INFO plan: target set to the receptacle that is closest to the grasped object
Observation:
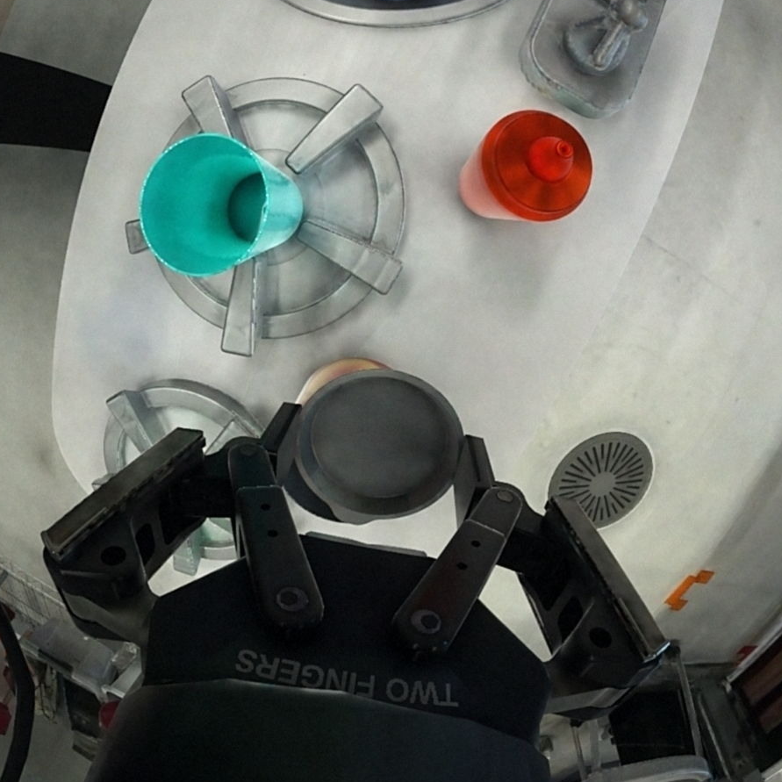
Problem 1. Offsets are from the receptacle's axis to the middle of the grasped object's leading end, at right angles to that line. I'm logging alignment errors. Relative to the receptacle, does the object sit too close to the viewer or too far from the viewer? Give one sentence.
It sits too close to the viewer.
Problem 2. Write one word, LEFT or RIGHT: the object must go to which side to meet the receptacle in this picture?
LEFT
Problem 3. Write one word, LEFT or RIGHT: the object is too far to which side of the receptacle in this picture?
RIGHT
